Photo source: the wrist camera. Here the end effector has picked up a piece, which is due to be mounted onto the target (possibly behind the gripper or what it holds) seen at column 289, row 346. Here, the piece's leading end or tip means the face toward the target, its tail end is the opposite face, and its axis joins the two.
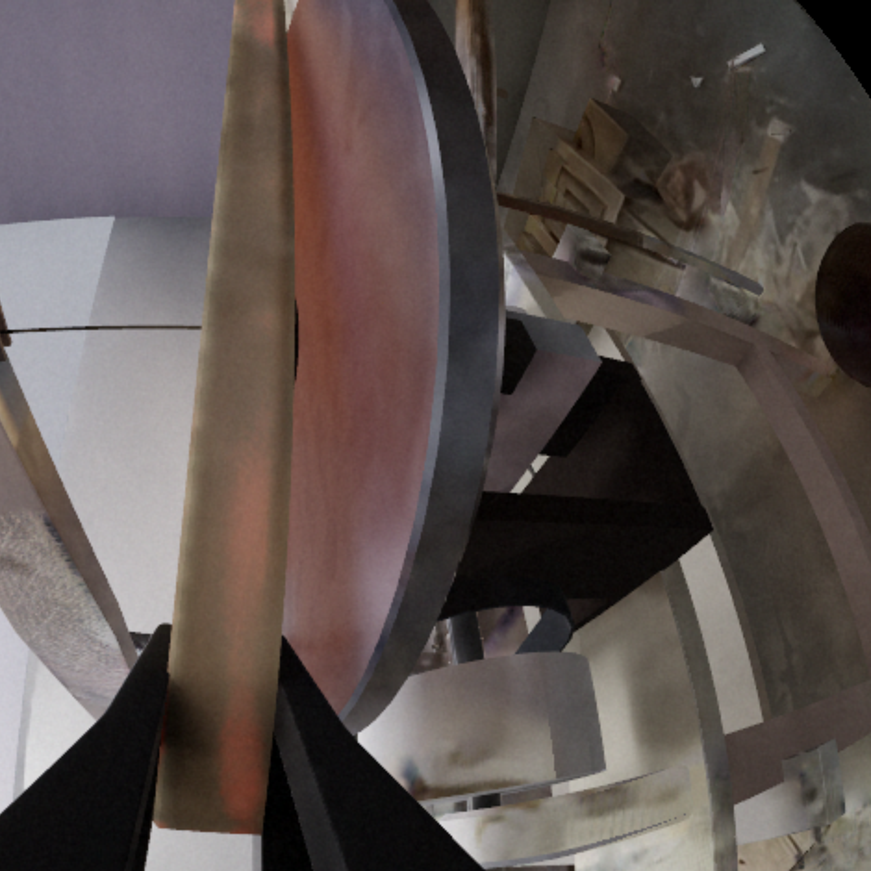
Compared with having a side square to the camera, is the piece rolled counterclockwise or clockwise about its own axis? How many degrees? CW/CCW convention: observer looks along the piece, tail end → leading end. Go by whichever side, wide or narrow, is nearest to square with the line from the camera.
32° counterclockwise
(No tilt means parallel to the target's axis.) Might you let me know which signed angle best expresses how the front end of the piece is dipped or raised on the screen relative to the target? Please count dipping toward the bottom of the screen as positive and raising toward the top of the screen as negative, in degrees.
+4°
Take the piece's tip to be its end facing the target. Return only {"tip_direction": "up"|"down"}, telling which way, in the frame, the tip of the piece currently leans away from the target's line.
{"tip_direction": "down"}
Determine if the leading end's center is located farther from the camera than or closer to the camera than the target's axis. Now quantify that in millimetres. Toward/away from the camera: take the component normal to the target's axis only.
Hard to tell from this view: somewhere between 9.0 mm closer and 8.0 mm farther. A closer look or another angle would help.
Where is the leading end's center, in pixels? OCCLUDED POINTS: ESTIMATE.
(256, 349)
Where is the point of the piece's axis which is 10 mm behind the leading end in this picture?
(225, 345)
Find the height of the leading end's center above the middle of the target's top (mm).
10.8
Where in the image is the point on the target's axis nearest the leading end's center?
(256, 344)
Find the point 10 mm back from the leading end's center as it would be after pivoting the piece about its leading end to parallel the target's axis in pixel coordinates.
(225, 348)
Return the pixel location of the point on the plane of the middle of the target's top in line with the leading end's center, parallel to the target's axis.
(289, 350)
